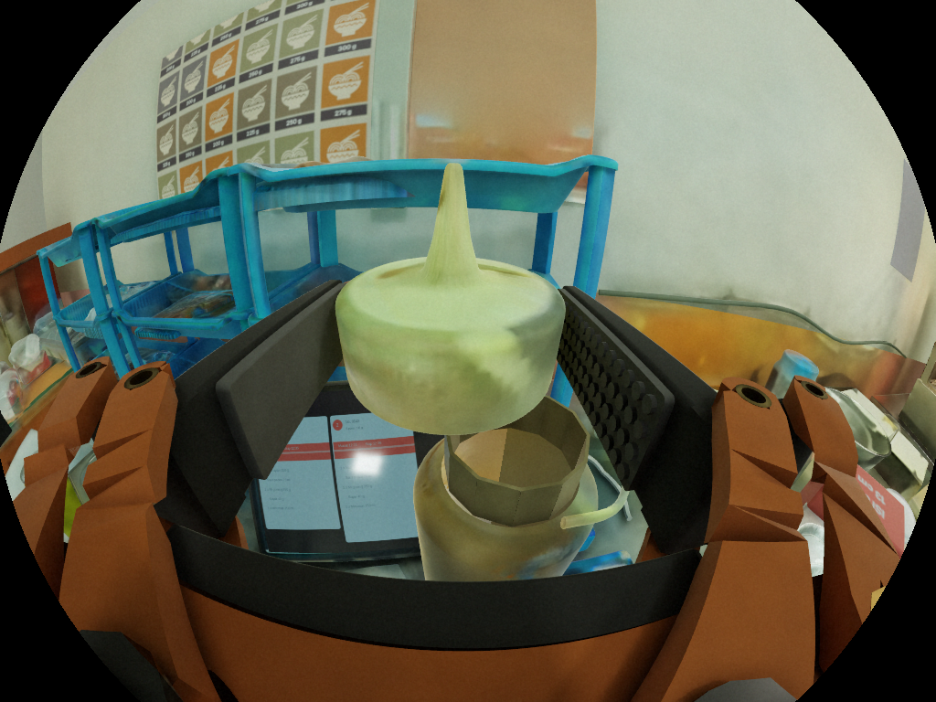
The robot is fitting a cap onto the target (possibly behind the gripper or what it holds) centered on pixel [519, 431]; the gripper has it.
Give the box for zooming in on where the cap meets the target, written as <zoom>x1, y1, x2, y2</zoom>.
<zoom>100, 110, 650, 660</zoom>
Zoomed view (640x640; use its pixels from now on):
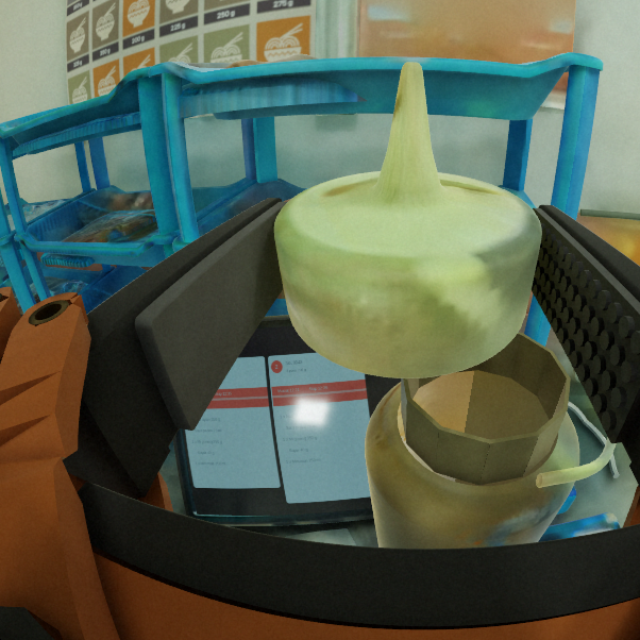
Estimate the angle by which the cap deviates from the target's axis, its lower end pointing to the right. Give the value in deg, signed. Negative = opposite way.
0
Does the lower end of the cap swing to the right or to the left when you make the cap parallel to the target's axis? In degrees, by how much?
0°
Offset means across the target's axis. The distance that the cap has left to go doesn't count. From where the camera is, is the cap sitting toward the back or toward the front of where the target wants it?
front
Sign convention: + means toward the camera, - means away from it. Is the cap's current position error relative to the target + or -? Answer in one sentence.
The error is +.
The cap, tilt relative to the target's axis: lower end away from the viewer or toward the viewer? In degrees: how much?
away, 3°
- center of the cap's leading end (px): (407, 293)
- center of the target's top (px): (487, 374)
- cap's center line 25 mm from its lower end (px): (408, 207)
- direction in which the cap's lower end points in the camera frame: [-0.04, 0.85, 0.53]
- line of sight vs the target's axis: 48°
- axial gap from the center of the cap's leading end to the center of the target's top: 32.9 mm
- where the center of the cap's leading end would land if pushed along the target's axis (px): (405, 381)
